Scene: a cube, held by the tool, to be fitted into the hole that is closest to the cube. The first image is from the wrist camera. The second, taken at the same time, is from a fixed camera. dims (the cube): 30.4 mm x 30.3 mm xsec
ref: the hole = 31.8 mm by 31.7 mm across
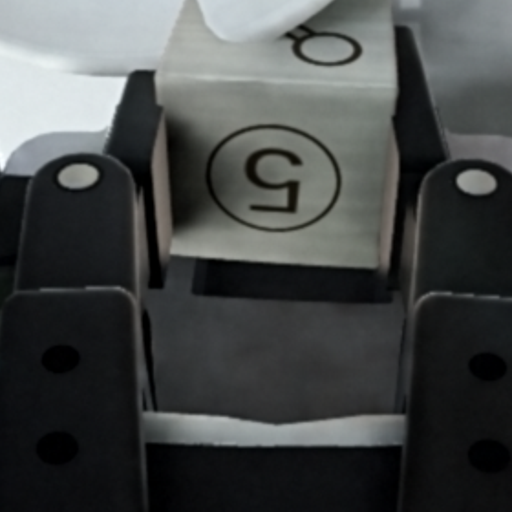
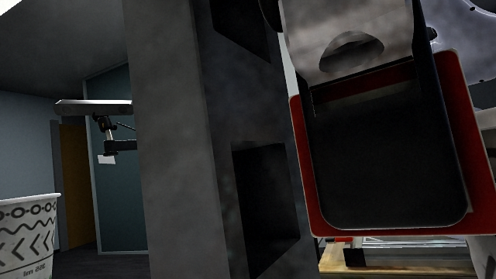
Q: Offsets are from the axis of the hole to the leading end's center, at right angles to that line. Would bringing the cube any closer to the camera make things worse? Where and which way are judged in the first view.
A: Yes
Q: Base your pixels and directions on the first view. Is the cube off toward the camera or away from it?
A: toward
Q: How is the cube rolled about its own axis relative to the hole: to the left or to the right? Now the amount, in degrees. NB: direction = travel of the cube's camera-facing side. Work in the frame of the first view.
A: 2.8° left
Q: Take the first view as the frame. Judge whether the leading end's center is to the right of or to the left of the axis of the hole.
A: left
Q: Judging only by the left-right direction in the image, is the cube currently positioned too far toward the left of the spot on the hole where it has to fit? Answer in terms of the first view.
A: Yes
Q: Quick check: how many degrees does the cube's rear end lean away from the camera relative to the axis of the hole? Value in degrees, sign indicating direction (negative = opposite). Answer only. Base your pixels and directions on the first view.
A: -0.6
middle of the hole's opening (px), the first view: (293,236)
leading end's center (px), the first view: (280,198)
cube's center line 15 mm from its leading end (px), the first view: (282,118)
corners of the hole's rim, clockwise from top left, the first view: (209,175), (380,183), (393,304), (190,295)
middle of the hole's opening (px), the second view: (271,197)
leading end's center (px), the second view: (317,163)
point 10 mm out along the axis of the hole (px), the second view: (305,194)
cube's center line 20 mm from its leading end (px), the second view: (405,150)
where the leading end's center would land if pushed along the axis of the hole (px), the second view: (271,170)
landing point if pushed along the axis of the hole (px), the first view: (276,264)
